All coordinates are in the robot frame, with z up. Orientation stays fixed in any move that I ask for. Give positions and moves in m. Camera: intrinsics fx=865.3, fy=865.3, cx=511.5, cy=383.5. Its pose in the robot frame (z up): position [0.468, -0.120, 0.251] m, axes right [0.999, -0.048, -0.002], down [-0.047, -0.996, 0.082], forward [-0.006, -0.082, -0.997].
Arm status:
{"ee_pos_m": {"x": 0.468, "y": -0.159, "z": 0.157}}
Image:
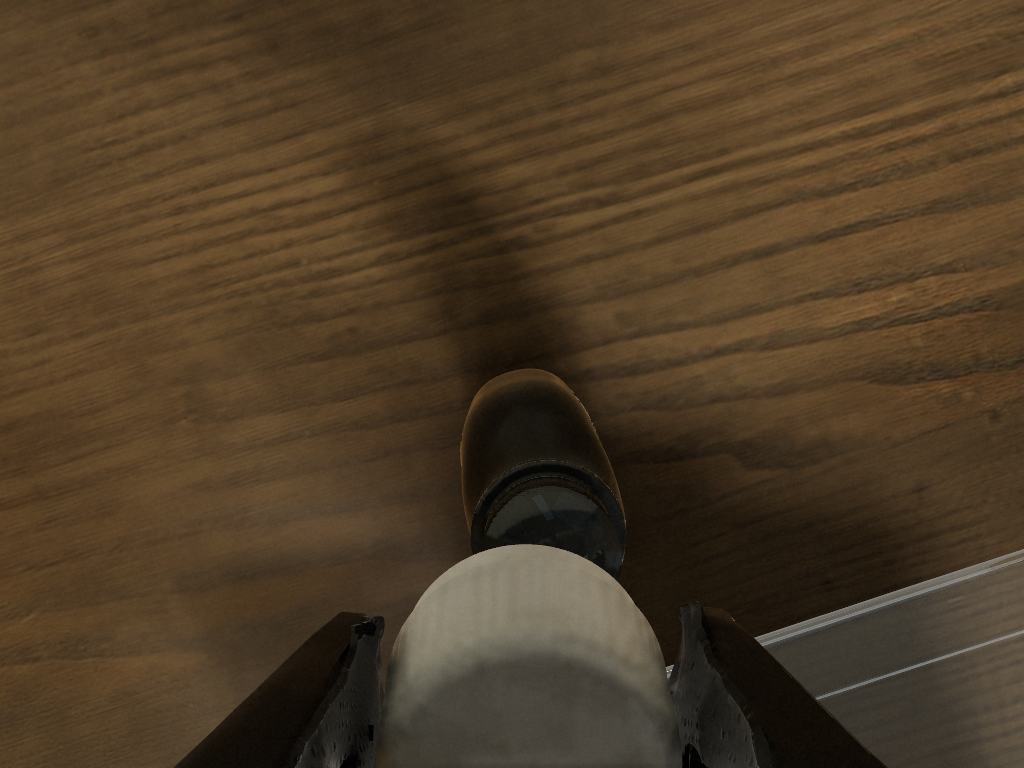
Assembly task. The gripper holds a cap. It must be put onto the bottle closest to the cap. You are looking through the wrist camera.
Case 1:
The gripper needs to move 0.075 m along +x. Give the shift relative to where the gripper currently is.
{"x": 0.075, "y": 0.000, "z": 0.000}
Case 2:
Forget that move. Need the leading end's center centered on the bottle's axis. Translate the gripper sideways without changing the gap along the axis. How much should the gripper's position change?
{"x": 0.005, "y": -0.002, "z": 0.000}
